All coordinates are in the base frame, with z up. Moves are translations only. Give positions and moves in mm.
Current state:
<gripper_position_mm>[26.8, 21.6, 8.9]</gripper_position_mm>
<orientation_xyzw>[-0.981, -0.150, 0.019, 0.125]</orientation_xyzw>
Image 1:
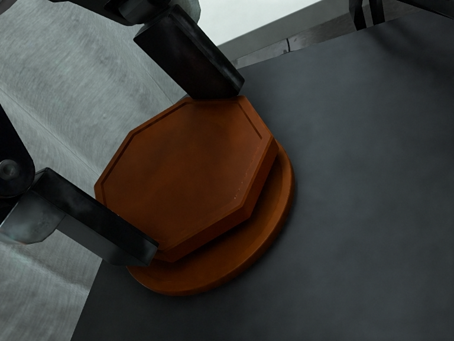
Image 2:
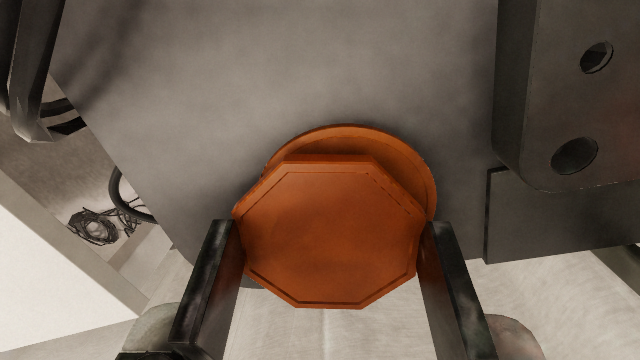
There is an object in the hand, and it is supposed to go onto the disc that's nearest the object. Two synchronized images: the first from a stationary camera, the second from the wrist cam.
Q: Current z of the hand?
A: 8.9 mm

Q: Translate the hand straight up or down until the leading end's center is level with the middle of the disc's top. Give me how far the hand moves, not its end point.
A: [0.0, 0.0, -5.7]

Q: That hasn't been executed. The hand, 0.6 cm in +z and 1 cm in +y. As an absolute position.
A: [26.8, 31.6, 14.9]
